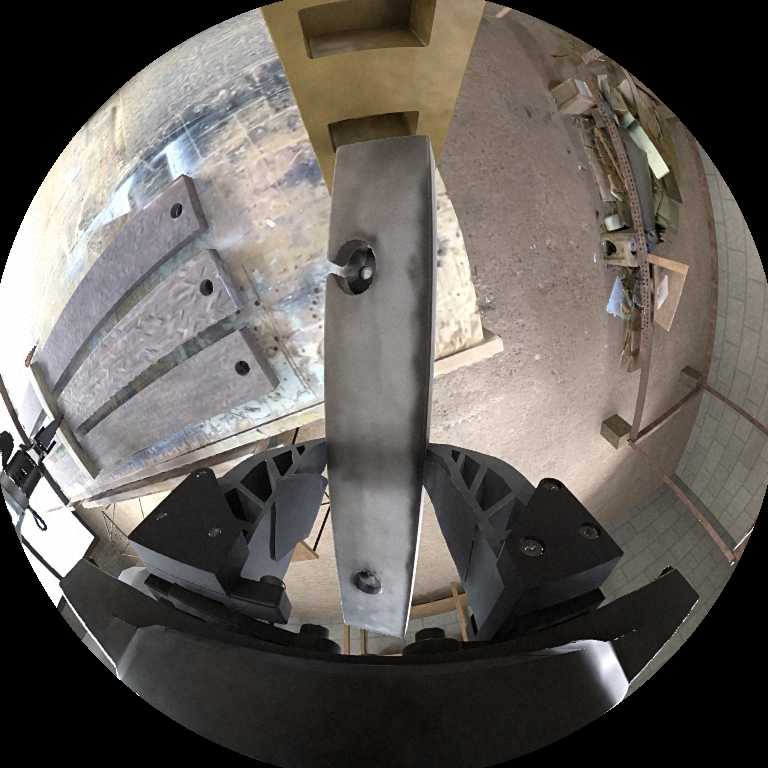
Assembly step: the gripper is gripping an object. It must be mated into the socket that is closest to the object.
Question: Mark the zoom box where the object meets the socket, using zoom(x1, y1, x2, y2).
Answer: zoom(120, 60, 580, 520)
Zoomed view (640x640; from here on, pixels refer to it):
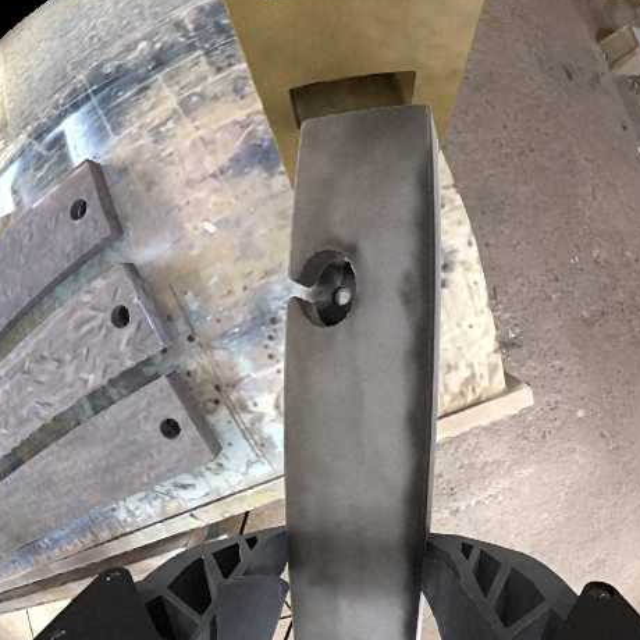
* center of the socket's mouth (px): [353, 99]
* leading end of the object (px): [370, 125]
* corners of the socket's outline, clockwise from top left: [286, 88], [416, 70], [410, 112], [297, 130]
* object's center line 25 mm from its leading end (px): [368, 185]
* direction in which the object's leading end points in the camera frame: [0.02, -0.98, -0.18]
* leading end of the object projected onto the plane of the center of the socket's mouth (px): [358, 90]
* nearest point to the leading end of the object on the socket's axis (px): [364, 134]

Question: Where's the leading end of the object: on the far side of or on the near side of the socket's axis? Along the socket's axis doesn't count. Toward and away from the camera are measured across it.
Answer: near side

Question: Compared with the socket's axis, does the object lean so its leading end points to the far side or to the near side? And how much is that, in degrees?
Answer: 1 deg to the near side

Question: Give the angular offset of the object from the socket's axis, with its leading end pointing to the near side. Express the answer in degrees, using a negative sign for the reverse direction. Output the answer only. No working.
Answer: 1

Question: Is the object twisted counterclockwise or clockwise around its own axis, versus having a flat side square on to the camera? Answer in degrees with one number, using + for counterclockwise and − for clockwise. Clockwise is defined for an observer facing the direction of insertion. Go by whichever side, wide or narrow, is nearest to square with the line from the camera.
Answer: 17

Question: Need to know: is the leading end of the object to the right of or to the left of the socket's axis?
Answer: right

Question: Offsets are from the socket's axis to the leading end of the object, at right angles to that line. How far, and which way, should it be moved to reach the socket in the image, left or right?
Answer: 3 mm left

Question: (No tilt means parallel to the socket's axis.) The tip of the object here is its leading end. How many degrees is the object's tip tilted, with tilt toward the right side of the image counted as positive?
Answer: 14°

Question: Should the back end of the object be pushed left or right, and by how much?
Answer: Right, 14°

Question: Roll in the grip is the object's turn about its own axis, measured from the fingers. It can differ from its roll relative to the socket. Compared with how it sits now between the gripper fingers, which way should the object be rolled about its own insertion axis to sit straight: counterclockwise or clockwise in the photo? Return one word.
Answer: clockwise

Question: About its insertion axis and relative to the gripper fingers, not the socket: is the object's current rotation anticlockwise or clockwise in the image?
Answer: anticlockwise

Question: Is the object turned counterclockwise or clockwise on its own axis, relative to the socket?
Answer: counterclockwise
